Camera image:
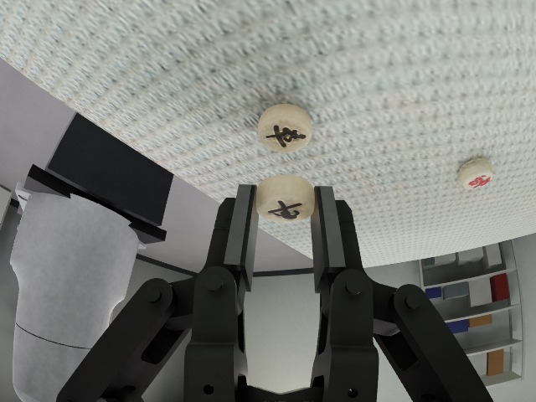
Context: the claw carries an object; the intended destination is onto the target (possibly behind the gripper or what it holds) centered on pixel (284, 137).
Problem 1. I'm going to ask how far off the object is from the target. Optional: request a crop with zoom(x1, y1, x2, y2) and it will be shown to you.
zoom(180, 100, 330, 250)
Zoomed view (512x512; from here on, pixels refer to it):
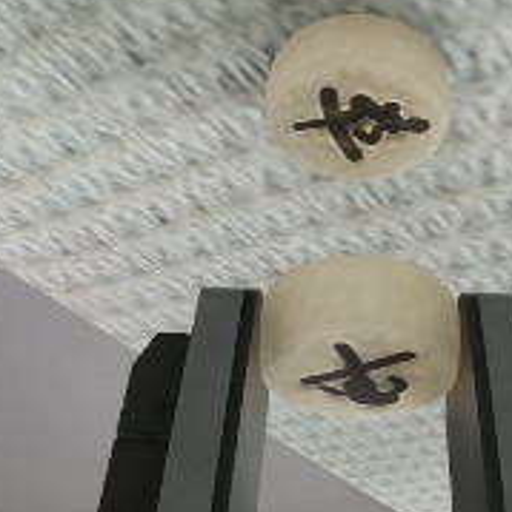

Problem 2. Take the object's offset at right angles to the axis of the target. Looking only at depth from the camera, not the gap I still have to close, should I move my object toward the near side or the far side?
Toward the near side.
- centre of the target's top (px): (357, 130)
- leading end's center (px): (359, 302)
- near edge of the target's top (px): (358, 66)
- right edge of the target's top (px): (448, 132)
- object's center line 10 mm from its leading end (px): (358, 375)
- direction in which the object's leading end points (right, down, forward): [0.04, -0.88, 0.47]
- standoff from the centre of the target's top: 22.7 mm
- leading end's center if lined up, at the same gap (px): (354, 276)
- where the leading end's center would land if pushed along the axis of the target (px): (362, 160)
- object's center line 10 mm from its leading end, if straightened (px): (357, 376)
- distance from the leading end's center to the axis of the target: 6.4 mm
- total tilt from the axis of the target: 1°
